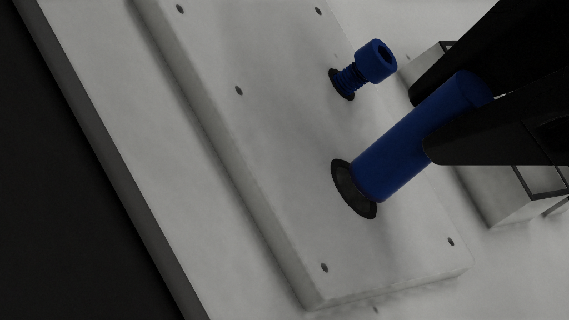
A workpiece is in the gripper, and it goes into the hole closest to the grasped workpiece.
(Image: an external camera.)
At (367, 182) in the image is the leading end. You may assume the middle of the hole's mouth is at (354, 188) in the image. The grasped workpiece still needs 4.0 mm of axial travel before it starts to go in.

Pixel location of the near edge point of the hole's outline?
(344, 195)
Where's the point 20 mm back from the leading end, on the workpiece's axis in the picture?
(409, 146)
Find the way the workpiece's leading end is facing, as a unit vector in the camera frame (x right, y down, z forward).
[-0.63, 0.56, 0.53]
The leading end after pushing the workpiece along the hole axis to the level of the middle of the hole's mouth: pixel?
(357, 188)
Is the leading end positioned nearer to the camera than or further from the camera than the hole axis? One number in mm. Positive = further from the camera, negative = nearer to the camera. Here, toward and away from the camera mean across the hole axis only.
2.2
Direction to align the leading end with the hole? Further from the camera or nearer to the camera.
Nearer
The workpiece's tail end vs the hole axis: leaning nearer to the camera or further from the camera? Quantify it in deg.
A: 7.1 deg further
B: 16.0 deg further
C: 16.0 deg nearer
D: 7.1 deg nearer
D
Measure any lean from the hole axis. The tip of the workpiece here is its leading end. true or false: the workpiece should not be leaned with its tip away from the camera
true
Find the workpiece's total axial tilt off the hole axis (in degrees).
8.7
